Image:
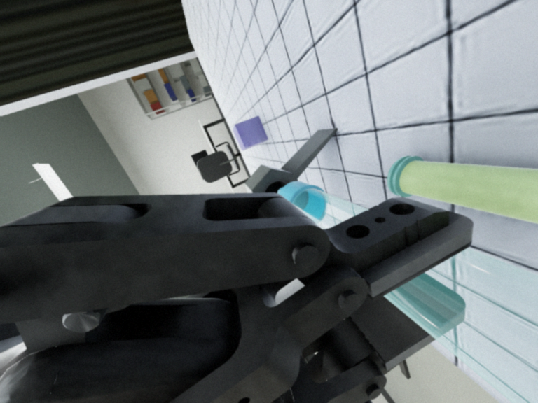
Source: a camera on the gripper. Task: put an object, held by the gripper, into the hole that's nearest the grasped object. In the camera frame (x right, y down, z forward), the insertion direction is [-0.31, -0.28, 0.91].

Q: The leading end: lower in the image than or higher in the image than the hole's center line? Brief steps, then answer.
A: Leading end at (282, 192), hole at (278, 195)
Gap along the axis ≈ 4.1 mm
Pushed straight in, it lands at (281, 191)
Its miss has a component of 3.3 px up in the image
Scale that way ≈ 1.0 px/mm
Offset = 3.3 / 1.0 = 3.3 mm
Final answer: higher
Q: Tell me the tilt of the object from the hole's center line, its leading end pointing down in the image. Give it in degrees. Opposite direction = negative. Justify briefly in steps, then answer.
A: Leading end at (282, 192)
50 mm back along its center line: (310, 209)
If it were straight, that would be at (309, 209)
The difference has a component of 0.6 px up in the image
At about 1.34 px/mm, that's 0.6 / 1.34 = 0.4 mm
Its rear end leans asin(0.4 / 50) = 0° that way
Final answer: 0
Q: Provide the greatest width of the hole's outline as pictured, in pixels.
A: 28
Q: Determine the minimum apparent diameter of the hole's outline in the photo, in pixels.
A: 25
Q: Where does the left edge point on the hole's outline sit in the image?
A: (264, 196)
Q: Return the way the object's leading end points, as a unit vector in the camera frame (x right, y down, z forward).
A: [-0.33, -0.27, 0.90]
